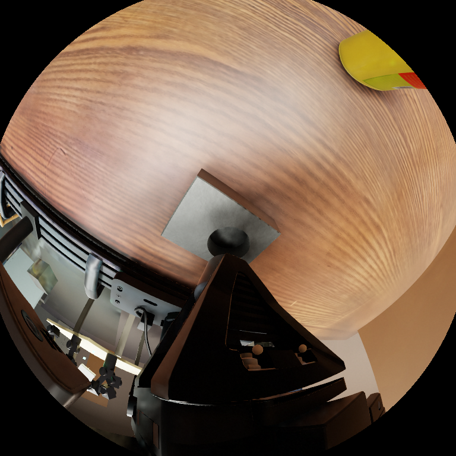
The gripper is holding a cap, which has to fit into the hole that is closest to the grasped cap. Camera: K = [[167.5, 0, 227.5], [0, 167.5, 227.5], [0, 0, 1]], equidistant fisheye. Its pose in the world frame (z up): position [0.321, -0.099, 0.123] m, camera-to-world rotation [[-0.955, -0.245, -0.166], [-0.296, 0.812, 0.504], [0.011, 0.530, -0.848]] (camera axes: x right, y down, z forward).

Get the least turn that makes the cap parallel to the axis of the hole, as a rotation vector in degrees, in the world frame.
[-3, -14, 0]
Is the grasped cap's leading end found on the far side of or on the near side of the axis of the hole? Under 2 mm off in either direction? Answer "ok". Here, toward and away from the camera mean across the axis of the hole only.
Far side
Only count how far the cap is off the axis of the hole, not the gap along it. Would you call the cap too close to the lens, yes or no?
No
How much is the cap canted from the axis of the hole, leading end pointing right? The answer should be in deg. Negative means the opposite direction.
12
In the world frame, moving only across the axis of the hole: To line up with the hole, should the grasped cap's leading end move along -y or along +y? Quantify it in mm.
-y, 6.6 mm
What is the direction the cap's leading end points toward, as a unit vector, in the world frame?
[-0.24, 0.06, -0.97]
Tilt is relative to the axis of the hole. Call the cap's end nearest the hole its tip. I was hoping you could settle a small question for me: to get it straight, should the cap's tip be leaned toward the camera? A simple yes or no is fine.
Yes
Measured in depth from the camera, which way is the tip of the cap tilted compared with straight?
Away from the camera
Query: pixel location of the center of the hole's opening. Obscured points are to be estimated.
(228, 245)
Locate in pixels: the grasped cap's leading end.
(228, 273)
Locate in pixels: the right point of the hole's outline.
(250, 244)
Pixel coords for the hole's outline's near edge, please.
(228, 226)
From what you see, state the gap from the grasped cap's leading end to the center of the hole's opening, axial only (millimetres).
23.2 mm
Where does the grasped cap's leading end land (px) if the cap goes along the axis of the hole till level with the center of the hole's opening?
(228, 251)
